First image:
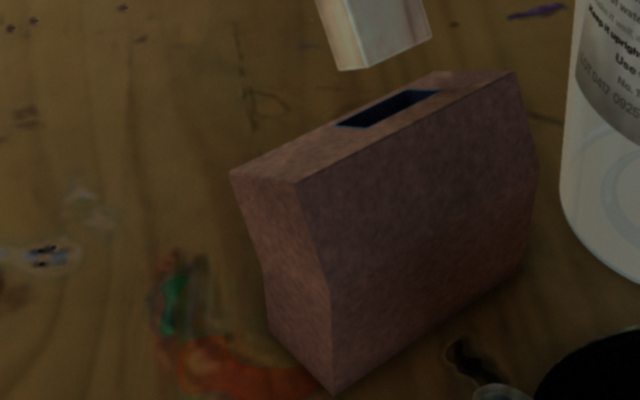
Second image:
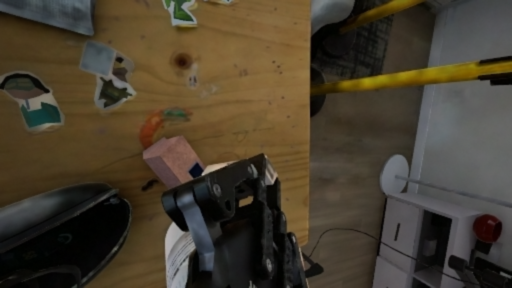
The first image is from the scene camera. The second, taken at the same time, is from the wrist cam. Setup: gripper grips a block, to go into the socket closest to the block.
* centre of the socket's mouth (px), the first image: [387, 108]
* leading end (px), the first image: [385, 54]
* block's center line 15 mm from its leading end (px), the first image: [369, 3]
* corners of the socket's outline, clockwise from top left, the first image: [334, 125], [405, 90], [439, 91], [366, 127]
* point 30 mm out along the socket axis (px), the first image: [355, 5]
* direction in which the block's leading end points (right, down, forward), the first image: [0.32, 0.91, 0.27]
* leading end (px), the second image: [210, 178]
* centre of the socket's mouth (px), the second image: [199, 175]
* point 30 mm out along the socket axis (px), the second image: [218, 173]
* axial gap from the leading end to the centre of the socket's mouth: 14 mm
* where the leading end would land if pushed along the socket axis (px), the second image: [202, 179]
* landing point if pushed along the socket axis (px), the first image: [399, 101]
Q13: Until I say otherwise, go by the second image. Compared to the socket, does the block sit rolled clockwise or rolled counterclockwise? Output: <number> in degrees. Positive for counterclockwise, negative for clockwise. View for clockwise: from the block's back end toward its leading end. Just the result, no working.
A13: 3
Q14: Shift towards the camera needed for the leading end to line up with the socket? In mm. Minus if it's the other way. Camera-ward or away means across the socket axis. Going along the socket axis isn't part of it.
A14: 3
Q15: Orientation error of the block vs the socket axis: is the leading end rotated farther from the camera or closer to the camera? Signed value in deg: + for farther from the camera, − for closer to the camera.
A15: -2
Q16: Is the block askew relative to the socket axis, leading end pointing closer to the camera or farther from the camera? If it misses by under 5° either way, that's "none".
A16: none
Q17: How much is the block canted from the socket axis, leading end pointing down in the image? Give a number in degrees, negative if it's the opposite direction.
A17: 1
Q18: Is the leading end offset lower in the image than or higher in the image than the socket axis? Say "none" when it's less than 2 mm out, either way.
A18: lower
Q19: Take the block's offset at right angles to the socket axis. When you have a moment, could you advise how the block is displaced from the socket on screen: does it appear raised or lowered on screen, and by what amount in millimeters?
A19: Lowered, 4 mm
